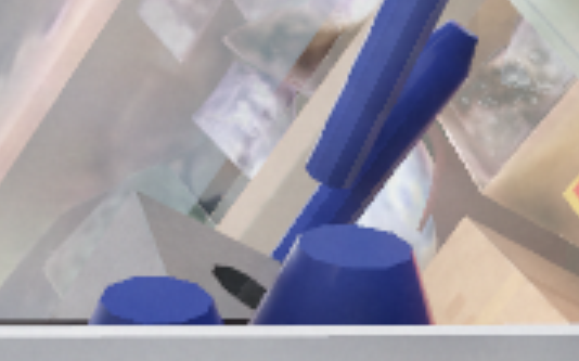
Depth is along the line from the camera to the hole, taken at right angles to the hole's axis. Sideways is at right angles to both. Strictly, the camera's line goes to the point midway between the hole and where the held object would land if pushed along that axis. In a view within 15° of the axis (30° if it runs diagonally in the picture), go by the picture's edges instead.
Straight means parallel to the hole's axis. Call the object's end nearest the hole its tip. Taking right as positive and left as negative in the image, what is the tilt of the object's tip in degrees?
8°
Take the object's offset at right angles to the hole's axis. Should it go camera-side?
Yes.
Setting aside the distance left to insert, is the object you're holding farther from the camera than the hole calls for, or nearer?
Farther
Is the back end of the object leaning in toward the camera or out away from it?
toward
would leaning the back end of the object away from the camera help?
yes
